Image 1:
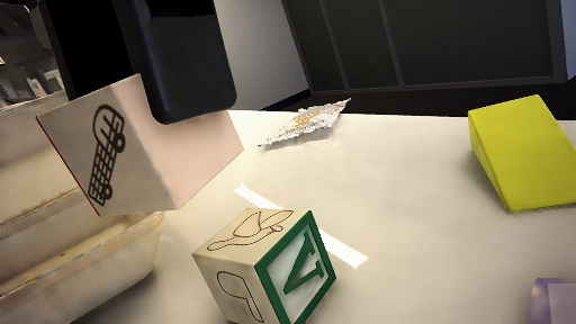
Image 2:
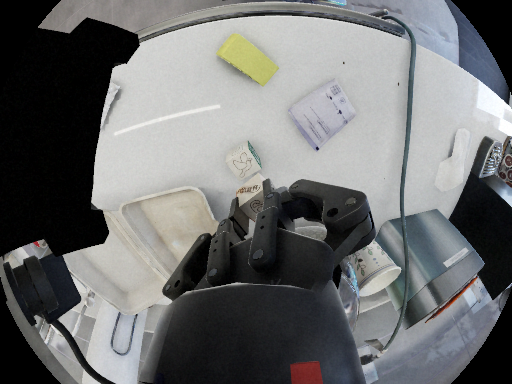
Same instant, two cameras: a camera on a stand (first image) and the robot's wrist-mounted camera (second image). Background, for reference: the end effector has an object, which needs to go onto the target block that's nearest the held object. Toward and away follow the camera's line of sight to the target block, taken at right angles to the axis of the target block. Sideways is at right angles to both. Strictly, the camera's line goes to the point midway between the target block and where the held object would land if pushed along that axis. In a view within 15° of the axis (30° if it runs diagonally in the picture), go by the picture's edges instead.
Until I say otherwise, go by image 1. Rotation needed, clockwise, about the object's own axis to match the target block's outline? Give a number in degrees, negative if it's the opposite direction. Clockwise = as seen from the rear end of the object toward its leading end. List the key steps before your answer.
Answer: Across its leading end, its midline runs from (135, 214) to (206, 157)
Matched to the target block, that would run from (130, 214) to (211, 156)
So it's rolled about 10° counterclockwise
Answer: 10

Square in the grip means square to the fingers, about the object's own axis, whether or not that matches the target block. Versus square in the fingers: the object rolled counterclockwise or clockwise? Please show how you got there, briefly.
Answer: Across its leading end, its midline runs from (135, 214) to (206, 157)
Square in the fingers, that would run from (131, 214) to (210, 156)
So it's rolled about 8° counterclockwise
Answer: Counterclockwise

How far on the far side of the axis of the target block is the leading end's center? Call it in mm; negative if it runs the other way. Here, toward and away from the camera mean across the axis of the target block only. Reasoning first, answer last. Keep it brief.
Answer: Image 1: leading end at (175, 182), target block at (250, 231)
Image 2: leading end at (256, 189), target block at (243, 165)
Let g be the gap along the axis, d the offset away from image 1's camera, and s the offset to the right in image 1
s ≈ -14.2 mm
In image 1 it looks 20.3 mm out along the axis: 0.9 g + 0.44 d + 0.03 s = 20.3
In image 2 it looks 11.0 mm across the axis (right is positive): -1.0 d + 0.07 s = 11.0
Solving: g = 28.9 mm, d = -12.0 mm
Answer: -12.0

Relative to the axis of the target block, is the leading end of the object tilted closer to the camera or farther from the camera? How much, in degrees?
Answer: 2° farther
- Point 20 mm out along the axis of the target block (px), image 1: (228, 178)
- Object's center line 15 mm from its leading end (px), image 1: (147, 133)
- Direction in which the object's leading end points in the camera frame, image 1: [0.36, 0.86, 0.36]
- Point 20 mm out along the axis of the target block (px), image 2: (244, 173)
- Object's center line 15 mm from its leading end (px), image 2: (257, 198)
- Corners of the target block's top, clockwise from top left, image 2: (224, 162), (249, 147), (262, 168), (239, 181)
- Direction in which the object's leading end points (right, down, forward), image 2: [-0.12, -0.59, 0.80]
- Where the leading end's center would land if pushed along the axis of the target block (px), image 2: (253, 176)
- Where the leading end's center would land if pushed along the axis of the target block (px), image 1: (216, 268)

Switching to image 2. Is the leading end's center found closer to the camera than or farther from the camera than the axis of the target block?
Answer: Farther

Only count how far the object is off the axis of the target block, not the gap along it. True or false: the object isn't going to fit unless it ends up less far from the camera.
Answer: True

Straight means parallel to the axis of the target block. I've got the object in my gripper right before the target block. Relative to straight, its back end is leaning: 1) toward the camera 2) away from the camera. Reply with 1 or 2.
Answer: 2

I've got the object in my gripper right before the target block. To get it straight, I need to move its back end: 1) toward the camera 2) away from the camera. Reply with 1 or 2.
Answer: 1
